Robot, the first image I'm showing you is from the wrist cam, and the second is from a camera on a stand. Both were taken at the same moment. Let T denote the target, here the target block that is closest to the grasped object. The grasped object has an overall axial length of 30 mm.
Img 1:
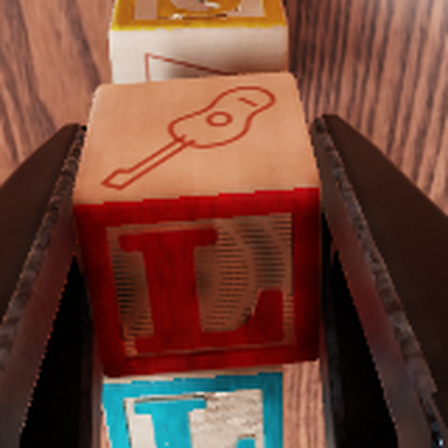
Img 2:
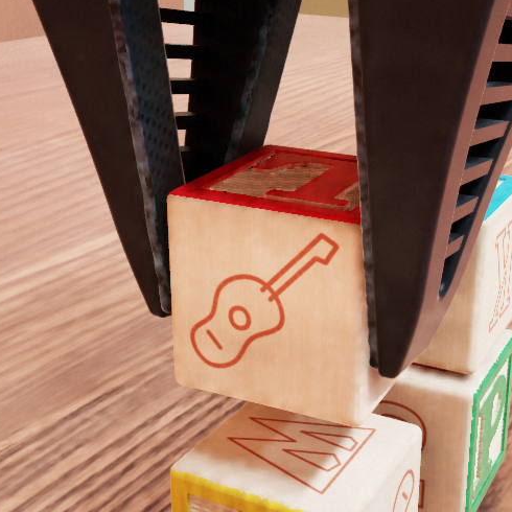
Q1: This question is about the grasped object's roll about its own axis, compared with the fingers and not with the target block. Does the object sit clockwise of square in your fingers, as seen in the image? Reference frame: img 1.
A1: No

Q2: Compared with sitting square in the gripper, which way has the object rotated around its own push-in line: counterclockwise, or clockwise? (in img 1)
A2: It has rotated counterclockwise, by 2 degrees.

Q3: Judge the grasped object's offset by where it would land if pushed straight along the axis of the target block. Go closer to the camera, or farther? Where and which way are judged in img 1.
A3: Closer.

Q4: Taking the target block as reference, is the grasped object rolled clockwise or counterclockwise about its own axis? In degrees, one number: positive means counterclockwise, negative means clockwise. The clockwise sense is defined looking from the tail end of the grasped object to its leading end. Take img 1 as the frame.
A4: 3

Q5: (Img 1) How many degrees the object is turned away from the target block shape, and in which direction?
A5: 3° counterclockwise

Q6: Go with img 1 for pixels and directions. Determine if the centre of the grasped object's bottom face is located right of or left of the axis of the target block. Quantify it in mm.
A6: Left, 0.2 mm

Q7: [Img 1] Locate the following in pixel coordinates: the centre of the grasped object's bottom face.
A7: [201, 157]

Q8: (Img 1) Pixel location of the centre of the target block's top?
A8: [201, 105]

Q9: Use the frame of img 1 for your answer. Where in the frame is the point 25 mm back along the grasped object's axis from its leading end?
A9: [204, 265]

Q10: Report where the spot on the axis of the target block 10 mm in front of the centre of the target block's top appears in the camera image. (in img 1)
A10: [202, 137]

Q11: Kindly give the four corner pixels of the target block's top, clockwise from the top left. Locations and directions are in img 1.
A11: [106, 29], [290, 24], [285, 173], [120, 179]

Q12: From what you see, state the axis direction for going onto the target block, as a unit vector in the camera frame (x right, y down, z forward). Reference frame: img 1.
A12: [-0.06, -0.49, 0.87]

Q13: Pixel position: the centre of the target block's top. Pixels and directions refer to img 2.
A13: [300, 443]

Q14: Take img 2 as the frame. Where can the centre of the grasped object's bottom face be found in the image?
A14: [307, 363]

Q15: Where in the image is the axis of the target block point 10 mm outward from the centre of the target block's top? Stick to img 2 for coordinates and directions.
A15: [301, 386]

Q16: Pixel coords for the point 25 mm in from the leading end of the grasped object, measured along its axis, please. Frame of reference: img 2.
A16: [308, 208]

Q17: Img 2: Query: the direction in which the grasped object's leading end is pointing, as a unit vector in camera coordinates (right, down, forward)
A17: [-0.01, 0.95, 0.32]

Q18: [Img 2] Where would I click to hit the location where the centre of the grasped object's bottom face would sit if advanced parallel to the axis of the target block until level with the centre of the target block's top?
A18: [306, 439]

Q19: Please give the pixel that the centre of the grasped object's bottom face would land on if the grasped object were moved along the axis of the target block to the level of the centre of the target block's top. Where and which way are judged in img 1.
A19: [200, 113]
